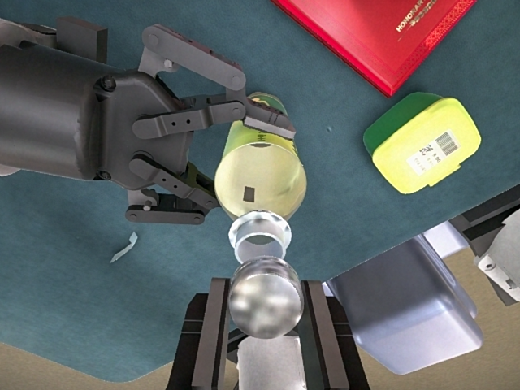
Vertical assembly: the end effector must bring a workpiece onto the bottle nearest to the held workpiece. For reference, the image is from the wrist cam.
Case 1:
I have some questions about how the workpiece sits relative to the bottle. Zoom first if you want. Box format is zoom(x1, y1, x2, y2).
zoom(160, 170, 330, 340)
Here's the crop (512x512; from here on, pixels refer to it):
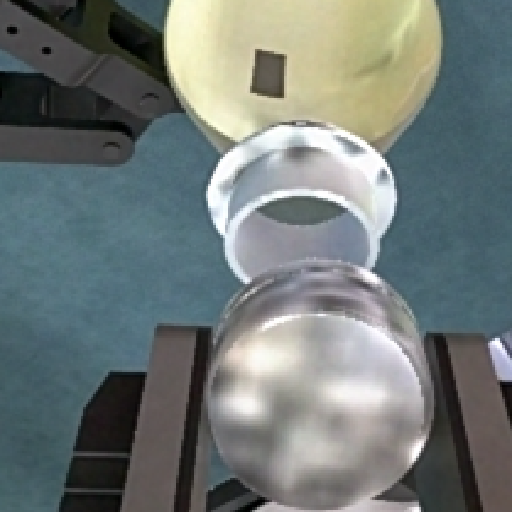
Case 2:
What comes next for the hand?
Tilt the workpiece's rear end 24 degrees farther from the camera, pivoting on its leading end. Move the workpiece 1.9 mm left and 3.9 mm farther from the camera. Then guide it straight on.
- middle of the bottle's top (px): (301, 249)
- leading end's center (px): (316, 358)
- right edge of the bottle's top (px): (380, 248)
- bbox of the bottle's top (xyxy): [224, 189, 379, 302]
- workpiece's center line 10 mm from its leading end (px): (319, 400)
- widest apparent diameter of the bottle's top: 155 px
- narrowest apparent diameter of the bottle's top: 112 px
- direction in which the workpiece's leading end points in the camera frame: [-0.02, -0.16, 0.99]
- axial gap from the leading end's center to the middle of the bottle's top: 24.0 mm
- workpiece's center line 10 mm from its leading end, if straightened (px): (318, 427)
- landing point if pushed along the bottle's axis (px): (313, 230)
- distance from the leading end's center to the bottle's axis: 4.4 mm
